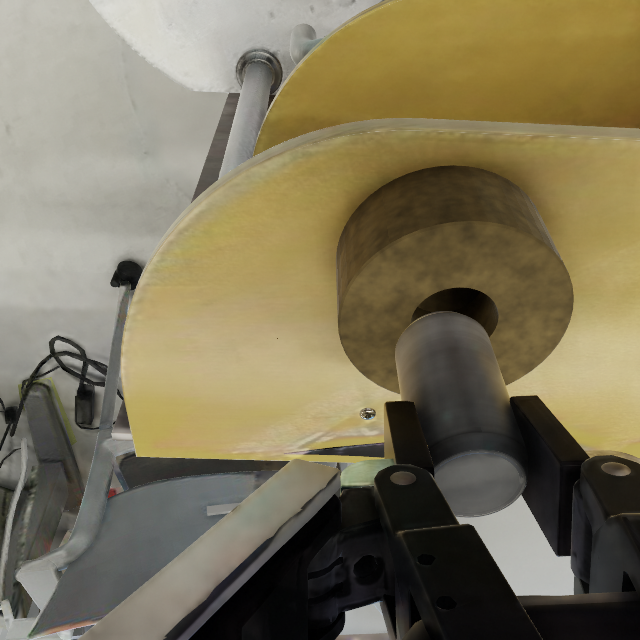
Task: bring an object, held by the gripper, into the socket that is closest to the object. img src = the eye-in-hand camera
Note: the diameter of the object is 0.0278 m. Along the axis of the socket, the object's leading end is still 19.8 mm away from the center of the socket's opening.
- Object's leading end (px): (440, 343)
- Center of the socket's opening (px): (454, 322)
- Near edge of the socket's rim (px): (447, 288)
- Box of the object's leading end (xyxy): [398, 309, 482, 375]
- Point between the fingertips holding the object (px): (460, 427)
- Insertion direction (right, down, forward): [0.00, -0.65, 0.76]
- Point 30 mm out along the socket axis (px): (470, 388)
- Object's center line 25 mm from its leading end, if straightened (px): (453, 406)
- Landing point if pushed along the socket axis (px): (431, 301)
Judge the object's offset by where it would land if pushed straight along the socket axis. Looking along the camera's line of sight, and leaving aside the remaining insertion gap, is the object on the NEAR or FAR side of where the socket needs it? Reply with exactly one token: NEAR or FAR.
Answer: NEAR
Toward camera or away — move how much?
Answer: 11 mm away from the camera.
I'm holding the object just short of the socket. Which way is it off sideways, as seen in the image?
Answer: Left.
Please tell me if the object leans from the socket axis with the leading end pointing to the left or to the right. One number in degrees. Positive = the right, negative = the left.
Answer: -1.3
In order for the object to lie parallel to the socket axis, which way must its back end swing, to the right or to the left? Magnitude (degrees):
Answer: Left, 1.3°
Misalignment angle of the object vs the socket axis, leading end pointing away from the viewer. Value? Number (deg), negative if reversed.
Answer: +4.6
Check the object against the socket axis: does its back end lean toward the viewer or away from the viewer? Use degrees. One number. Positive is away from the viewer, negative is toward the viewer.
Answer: -4.6
